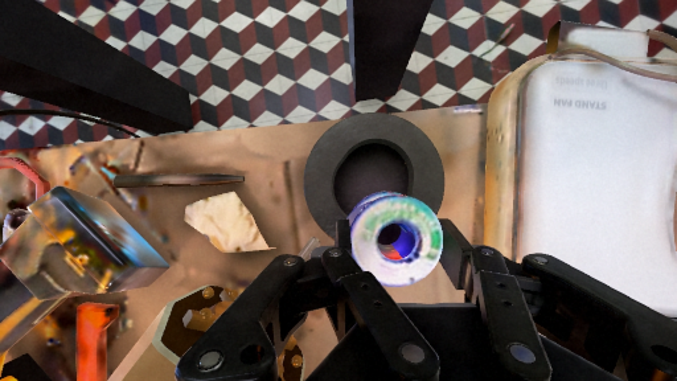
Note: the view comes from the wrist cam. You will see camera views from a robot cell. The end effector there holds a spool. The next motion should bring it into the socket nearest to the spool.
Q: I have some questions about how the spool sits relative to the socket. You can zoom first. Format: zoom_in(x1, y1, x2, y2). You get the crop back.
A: zoom_in(200, 31, 550, 381)
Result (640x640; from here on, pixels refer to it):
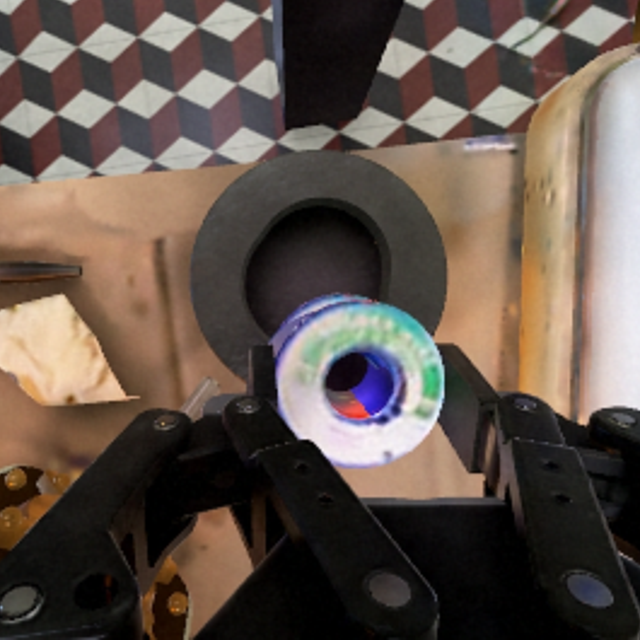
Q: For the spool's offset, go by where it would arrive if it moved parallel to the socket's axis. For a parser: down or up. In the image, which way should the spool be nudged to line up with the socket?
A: up
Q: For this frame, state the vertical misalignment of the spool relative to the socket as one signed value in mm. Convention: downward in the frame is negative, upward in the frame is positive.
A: -35.0 mm
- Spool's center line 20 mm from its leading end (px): (345,390)
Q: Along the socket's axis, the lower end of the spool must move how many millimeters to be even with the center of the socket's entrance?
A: Unclear when looking along the axis: roughly 5 to 25 mm. A look from the side would help.
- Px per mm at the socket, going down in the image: 2.7
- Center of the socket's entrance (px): (316,277)
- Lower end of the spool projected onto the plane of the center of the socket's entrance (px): (332,372)
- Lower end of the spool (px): (334,375)
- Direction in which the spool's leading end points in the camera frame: [-0.02, -0.08, 1.00]
